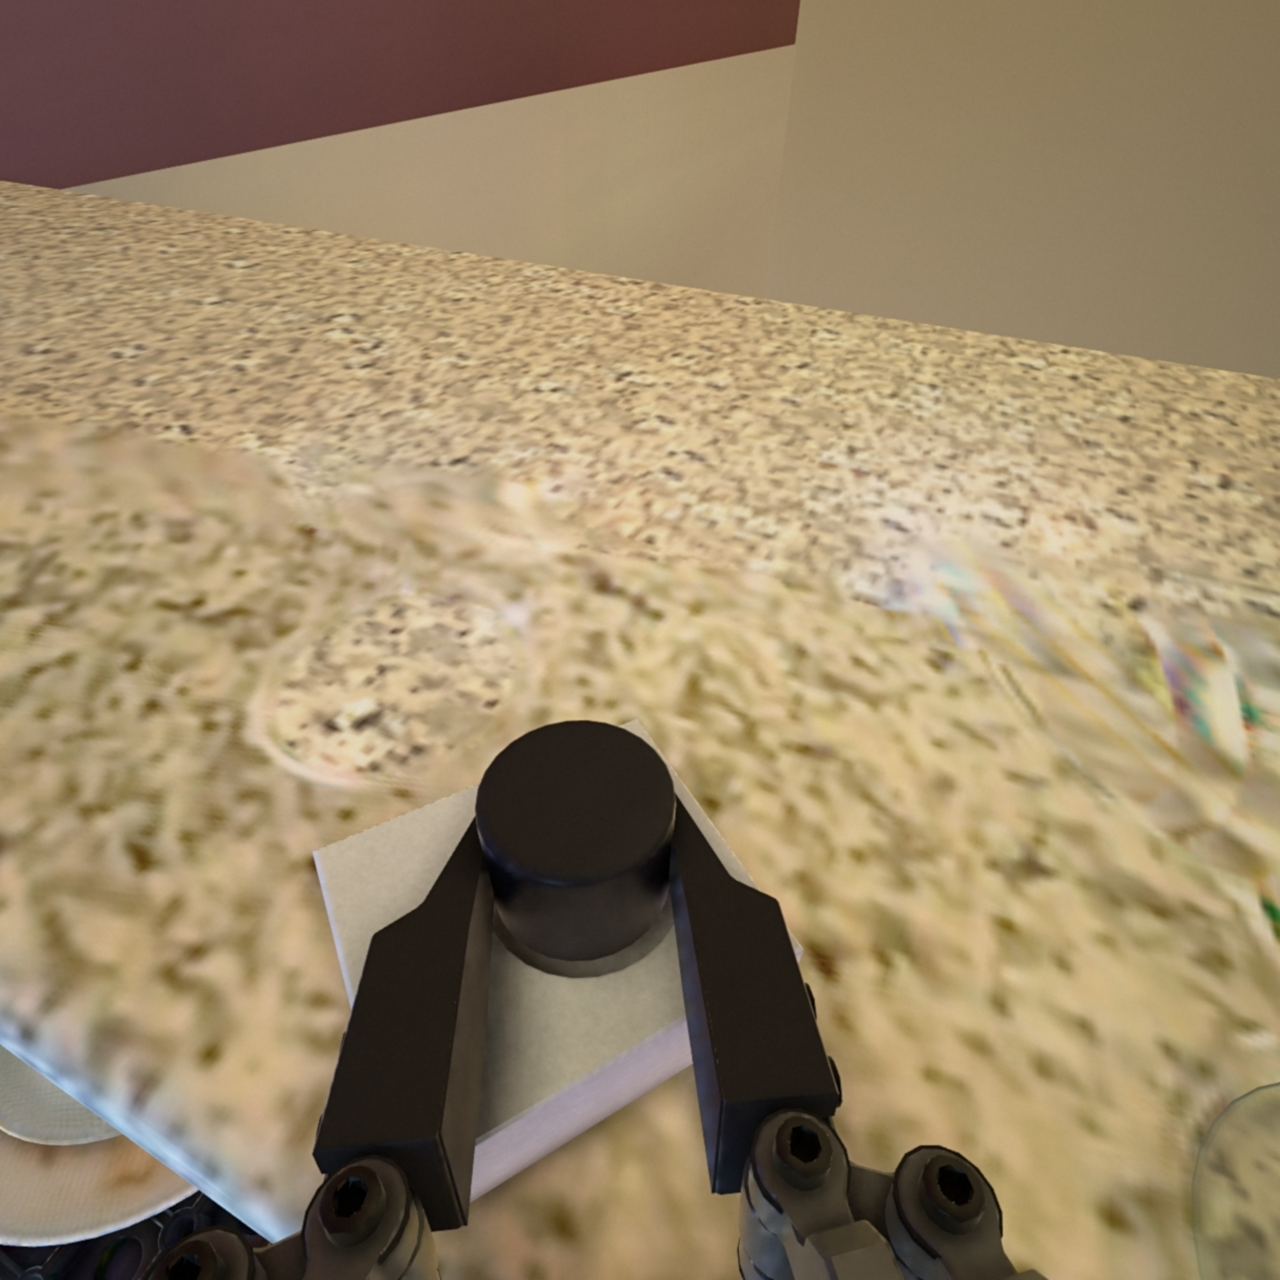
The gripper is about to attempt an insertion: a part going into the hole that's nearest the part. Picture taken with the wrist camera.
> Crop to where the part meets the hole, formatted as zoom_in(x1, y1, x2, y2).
zoom_in(430, 750, 790, 1110)
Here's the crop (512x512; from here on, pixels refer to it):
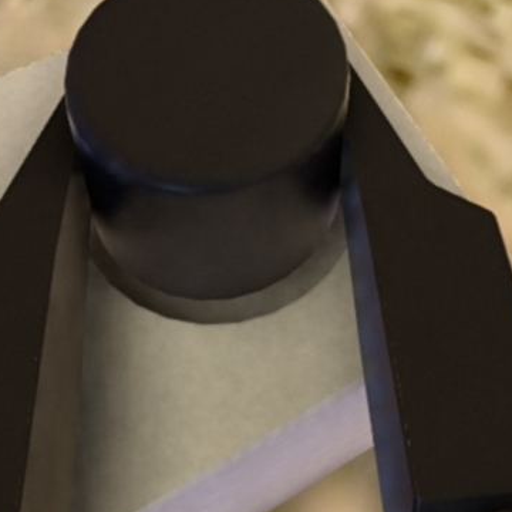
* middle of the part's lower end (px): [216, 176]
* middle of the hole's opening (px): [220, 178]
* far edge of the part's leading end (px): [207, 73]
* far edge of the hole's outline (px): [210, 59]
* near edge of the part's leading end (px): [225, 300]
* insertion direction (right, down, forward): [-0.01, 0.74, 0.68]
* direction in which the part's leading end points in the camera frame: [-0.01, 0.75, 0.66]
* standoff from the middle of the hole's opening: 0.6 mm
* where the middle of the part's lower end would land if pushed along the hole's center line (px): [216, 178]
